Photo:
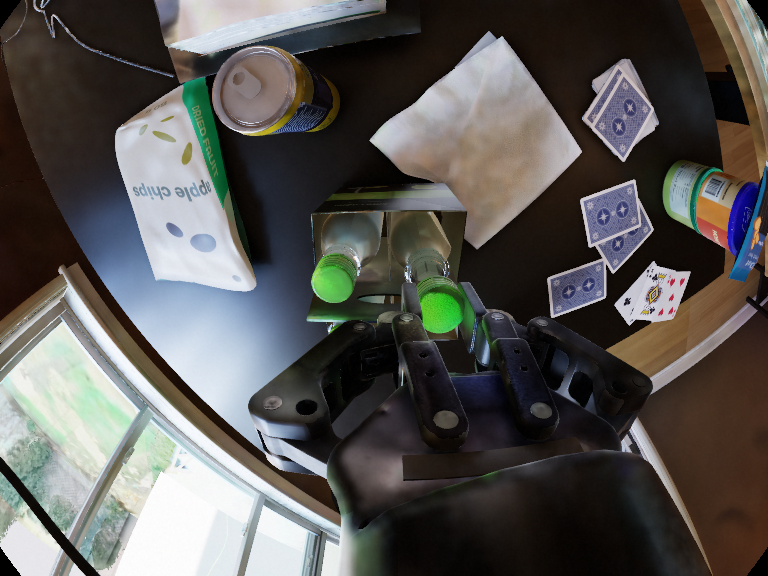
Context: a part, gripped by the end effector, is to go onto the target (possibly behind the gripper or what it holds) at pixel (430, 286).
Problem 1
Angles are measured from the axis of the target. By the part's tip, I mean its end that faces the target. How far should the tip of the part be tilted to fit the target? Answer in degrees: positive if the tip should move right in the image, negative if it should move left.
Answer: +4°
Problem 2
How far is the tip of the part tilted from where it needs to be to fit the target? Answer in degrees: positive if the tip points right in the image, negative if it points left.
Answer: -4°
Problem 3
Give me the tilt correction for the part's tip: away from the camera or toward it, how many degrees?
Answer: Toward the camera, 8°
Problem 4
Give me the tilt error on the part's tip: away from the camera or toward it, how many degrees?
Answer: Away from the camera, 8°
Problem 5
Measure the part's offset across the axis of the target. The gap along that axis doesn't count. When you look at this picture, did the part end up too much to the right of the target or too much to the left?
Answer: right
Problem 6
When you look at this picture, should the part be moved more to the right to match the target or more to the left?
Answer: left
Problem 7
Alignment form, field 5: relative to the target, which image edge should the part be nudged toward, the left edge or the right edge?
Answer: Left edge
